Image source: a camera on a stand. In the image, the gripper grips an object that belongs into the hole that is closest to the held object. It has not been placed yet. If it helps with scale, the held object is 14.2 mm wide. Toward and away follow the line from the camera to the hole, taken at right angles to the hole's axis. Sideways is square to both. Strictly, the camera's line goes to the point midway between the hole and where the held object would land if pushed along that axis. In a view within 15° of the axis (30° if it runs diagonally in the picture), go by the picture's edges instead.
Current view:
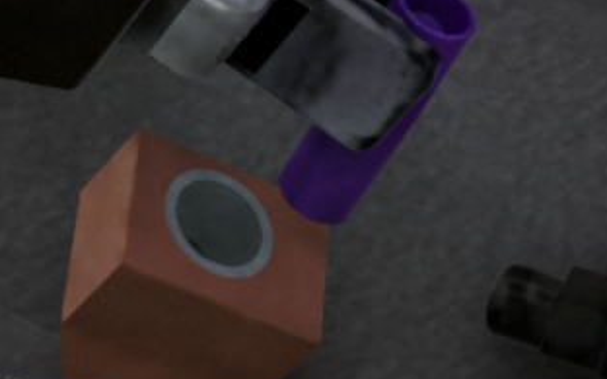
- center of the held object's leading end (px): (315, 193)
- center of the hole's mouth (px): (219, 222)
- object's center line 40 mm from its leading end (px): (424, 28)
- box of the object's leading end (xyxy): [277, 161, 353, 225]
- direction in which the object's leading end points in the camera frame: [-0.39, 0.66, 0.64]
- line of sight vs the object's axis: 51°
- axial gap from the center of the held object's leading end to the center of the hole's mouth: 24.4 mm
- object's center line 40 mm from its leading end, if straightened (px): (450, 66)
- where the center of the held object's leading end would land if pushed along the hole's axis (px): (242, 262)

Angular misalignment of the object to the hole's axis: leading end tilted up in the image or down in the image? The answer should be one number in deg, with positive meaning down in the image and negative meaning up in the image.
10

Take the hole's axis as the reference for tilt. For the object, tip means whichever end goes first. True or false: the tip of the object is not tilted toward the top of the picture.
True
